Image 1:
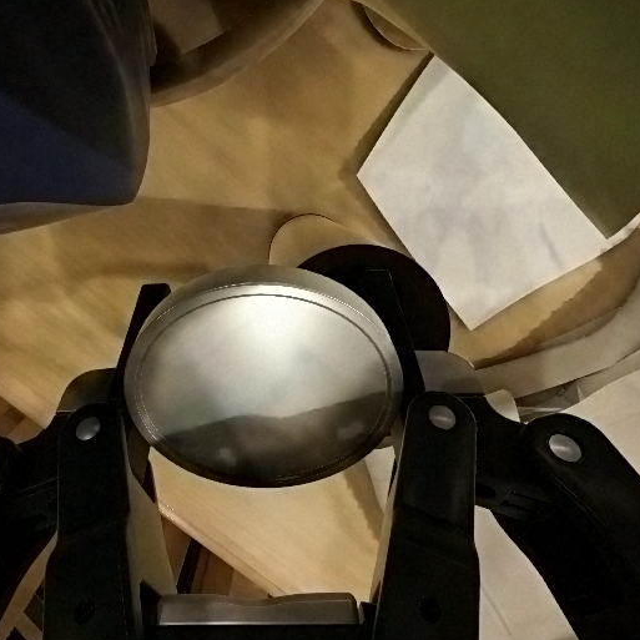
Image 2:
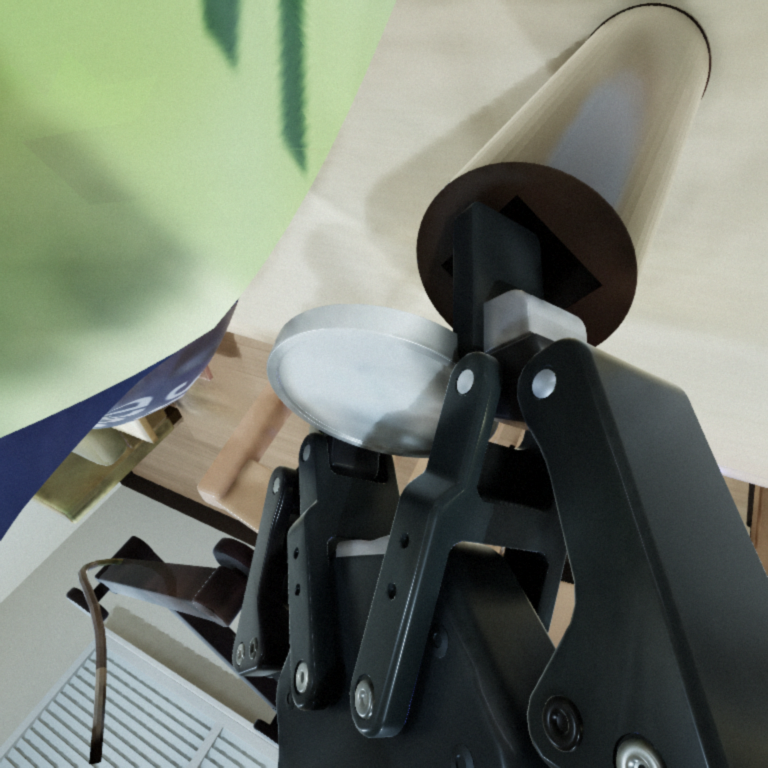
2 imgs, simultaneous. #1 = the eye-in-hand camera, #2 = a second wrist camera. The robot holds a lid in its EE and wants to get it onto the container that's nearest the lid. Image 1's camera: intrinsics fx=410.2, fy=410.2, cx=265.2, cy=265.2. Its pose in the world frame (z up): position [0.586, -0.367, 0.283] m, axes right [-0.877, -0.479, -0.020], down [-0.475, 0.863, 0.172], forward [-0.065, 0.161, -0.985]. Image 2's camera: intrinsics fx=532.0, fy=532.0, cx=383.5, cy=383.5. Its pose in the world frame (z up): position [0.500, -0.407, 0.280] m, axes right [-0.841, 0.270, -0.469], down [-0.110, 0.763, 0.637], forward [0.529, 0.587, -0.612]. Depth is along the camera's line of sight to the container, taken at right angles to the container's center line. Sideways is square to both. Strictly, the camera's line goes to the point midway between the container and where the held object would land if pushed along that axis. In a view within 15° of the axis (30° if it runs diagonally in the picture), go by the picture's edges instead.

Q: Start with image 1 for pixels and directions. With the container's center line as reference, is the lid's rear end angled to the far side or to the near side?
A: Far side
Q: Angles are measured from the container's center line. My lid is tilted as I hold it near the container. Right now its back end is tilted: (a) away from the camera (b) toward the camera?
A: a
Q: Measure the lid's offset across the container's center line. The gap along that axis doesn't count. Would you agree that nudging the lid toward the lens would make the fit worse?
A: Yes
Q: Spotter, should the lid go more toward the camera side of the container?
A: No
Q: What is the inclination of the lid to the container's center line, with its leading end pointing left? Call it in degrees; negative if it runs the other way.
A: -4
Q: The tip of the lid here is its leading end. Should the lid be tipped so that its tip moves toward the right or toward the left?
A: Its tip should move toward the left.
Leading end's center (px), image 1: (263, 377)
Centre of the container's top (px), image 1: (356, 336)
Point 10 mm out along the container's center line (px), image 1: (364, 349)
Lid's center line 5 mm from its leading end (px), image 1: (263, 395)
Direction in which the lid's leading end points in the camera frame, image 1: [0.01, -0.47, 0.88]
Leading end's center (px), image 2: (386, 380)
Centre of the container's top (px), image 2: (516, 274)
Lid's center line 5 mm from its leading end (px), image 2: (381, 397)
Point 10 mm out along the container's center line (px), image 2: (502, 296)
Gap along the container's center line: 31.2 mm
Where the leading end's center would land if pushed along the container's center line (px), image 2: (438, 310)
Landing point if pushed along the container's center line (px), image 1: (266, 330)
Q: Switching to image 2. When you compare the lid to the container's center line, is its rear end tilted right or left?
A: Right
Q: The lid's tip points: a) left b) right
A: a
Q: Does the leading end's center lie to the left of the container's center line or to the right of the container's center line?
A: Left
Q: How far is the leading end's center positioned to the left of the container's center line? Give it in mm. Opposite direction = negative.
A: 11.6
